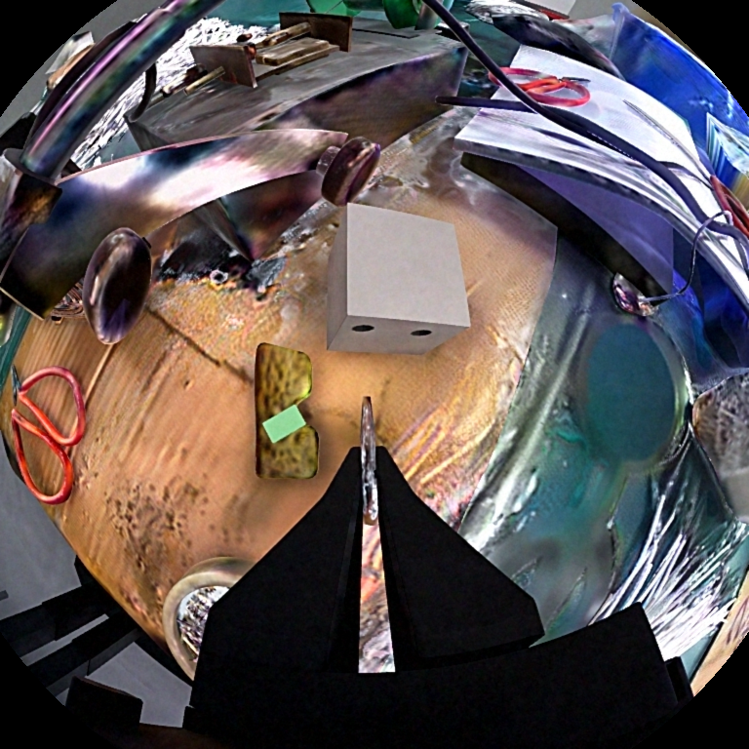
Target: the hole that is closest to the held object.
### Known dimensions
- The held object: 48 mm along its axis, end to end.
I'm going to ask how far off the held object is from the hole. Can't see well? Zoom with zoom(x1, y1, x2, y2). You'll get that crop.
zoom(270, 270, 520, 520)
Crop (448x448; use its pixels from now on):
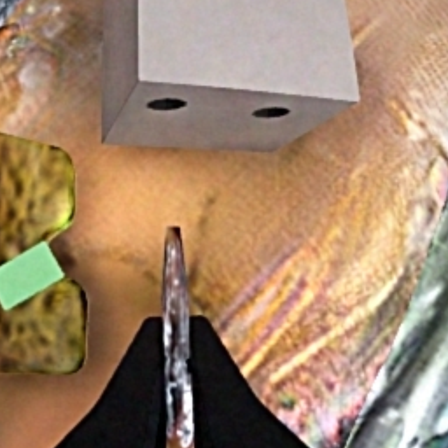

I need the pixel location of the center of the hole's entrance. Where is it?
(166, 104)

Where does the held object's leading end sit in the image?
(173, 226)

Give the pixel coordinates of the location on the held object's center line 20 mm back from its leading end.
(175, 327)

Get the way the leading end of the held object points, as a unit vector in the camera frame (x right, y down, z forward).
[-0.03, -1.00, -0.04]

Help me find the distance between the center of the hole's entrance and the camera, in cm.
10.9 cm

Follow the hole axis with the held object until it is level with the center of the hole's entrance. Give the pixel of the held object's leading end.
(169, 109)

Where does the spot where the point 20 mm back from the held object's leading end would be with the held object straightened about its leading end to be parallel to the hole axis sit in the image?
(176, 331)

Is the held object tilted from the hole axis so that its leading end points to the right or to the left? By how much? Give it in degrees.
right, 0.2 degrees

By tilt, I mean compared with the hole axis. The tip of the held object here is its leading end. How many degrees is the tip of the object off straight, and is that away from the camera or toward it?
14.0°, toward the camera

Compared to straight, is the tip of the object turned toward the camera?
Yes

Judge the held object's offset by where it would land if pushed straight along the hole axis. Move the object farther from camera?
No

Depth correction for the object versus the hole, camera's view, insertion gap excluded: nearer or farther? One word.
nearer
